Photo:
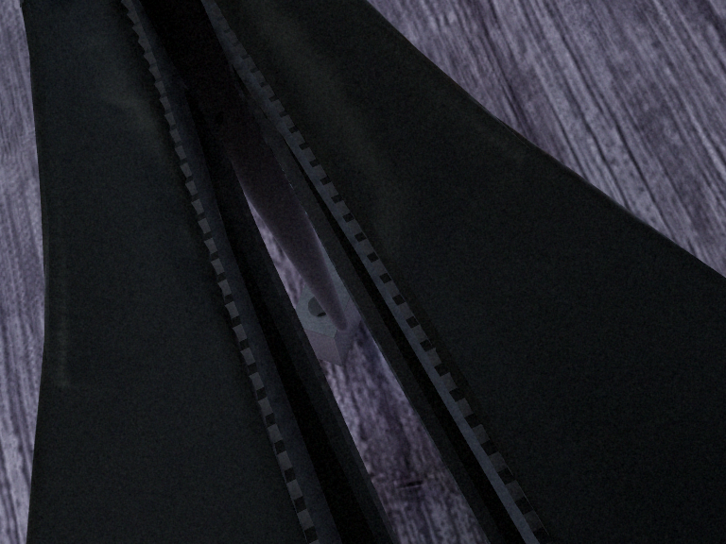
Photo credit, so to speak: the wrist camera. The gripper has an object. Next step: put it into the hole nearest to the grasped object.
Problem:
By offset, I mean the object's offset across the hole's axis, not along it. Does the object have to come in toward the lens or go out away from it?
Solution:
out

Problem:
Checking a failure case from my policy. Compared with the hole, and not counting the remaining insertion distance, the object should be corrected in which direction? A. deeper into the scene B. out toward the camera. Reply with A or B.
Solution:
A

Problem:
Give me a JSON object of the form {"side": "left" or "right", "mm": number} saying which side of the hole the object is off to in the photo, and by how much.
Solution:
{"side": "right", "mm": 5}

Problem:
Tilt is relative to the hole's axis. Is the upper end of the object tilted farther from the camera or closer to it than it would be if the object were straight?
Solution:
closer
